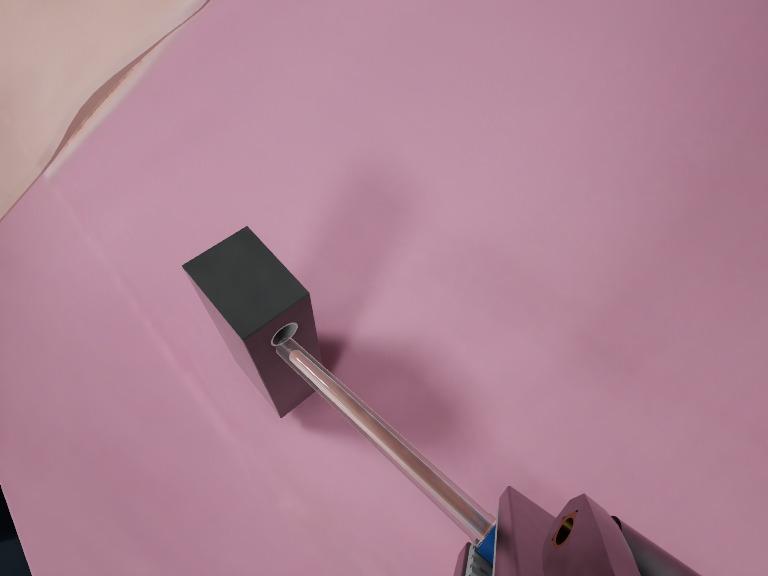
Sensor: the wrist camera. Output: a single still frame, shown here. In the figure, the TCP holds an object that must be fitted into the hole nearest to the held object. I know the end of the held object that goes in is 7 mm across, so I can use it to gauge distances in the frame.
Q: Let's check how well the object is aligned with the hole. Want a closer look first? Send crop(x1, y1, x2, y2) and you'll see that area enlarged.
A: crop(240, 290, 360, 410)
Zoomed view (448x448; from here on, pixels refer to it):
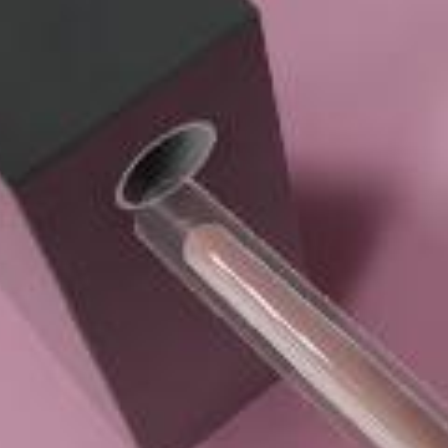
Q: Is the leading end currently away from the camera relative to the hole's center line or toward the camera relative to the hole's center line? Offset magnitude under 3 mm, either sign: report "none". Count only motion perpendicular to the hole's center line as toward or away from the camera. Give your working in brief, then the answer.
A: Leading end at (160, 203), hole at (166, 165)
Gap along the axis ≈ 5.3 mm
Pushed straight in, it lands at (124, 162)
Its miss has a component of 29.6 px toward the camera
Scale that way ≈ 4.69 px/mm
Offset = 29.6 / 4.69 = 6.3 mm
Answer: toward
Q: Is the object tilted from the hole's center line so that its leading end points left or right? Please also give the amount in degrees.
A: left, 6°
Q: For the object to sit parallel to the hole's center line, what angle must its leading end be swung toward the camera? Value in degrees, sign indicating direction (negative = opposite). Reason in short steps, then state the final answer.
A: If it were straight, the object would be seen about 66° from end-on
It's seen about 58° from end-on
Its rear end leans 66 - 58 = 8° toward the camera, so its leading end points away from the camera
Answer: +8
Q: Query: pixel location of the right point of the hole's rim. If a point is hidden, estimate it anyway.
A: (207, 131)
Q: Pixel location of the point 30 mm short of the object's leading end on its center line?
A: (392, 416)
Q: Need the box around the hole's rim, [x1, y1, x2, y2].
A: [122, 126, 209, 204]
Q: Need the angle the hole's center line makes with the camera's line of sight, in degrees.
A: 65°
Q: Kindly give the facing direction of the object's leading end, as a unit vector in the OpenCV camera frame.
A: [-0.72, -0.53, 0.45]
